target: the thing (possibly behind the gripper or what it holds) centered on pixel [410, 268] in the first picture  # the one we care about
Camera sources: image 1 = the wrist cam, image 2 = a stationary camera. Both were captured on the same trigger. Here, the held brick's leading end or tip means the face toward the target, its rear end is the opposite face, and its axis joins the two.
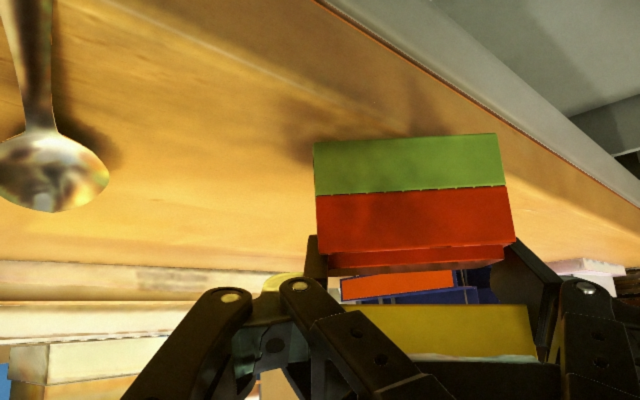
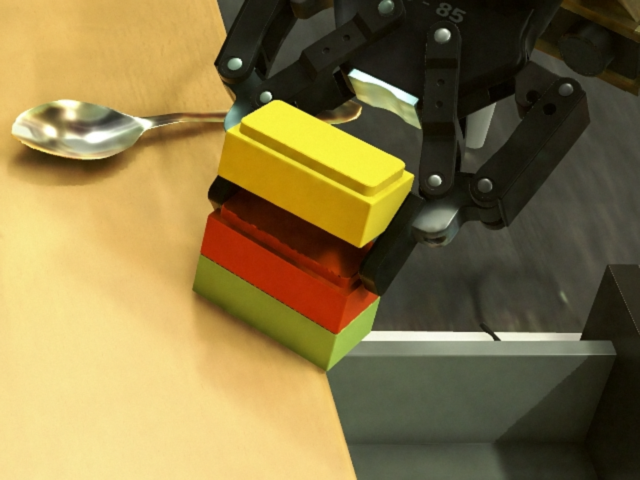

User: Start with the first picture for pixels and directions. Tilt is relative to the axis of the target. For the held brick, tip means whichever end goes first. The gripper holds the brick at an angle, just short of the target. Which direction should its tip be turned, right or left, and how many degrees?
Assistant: Left, 2 degrees
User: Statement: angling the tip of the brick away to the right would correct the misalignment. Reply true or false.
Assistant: false
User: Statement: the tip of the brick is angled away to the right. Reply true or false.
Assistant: true
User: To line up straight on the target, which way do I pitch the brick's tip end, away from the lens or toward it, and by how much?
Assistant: Toward the lens, 8°
